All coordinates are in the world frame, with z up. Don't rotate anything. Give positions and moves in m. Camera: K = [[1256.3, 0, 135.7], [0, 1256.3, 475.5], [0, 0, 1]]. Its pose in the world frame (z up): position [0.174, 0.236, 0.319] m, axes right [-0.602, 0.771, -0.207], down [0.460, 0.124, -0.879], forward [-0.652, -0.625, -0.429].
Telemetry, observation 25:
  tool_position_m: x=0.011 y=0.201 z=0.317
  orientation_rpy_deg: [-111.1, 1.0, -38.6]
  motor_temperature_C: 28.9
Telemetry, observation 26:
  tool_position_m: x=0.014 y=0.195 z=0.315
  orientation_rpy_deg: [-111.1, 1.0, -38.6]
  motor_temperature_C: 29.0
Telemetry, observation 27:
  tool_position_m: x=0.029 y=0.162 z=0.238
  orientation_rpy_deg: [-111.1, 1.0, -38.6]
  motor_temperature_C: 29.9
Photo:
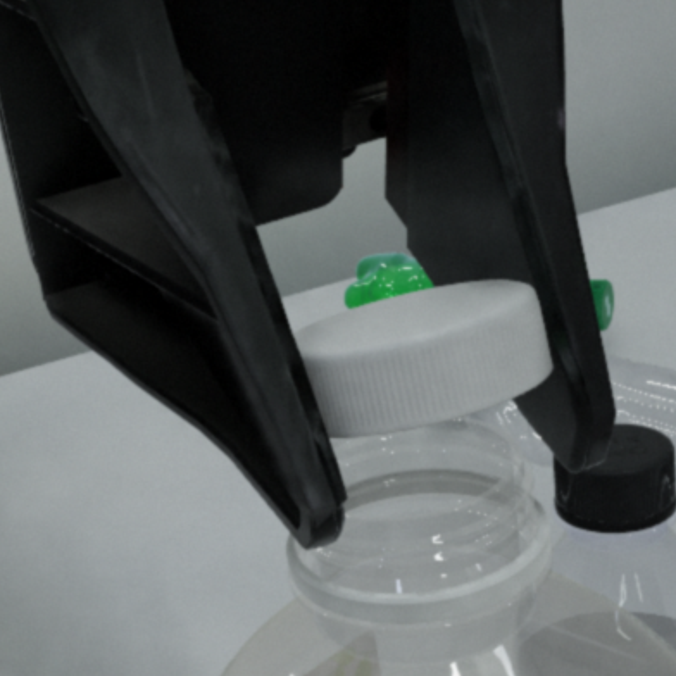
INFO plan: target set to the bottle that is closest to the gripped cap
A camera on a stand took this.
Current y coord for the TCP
0.162 m

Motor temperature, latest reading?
29.9 C
